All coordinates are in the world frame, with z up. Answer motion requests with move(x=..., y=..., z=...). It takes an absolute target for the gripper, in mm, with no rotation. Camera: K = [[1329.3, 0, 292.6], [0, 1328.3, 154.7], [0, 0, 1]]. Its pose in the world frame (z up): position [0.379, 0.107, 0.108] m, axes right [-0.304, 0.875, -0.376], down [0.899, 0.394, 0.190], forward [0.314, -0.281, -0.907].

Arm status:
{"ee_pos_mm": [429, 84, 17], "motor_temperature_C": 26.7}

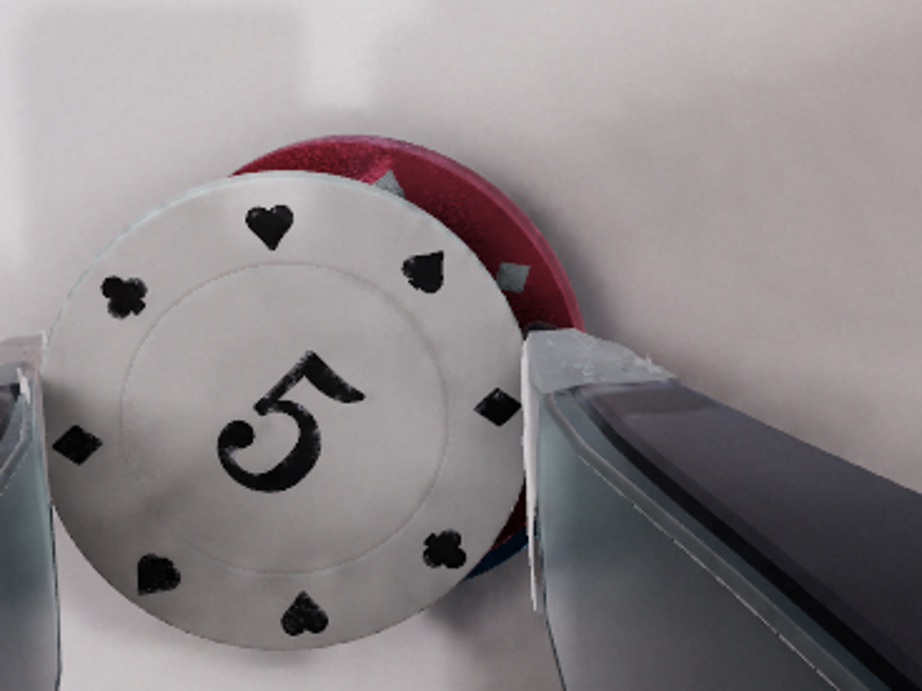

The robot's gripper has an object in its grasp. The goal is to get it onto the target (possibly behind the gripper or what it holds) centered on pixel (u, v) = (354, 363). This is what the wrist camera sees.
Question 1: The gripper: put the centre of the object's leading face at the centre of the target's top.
move(x=428, y=86, z=7)
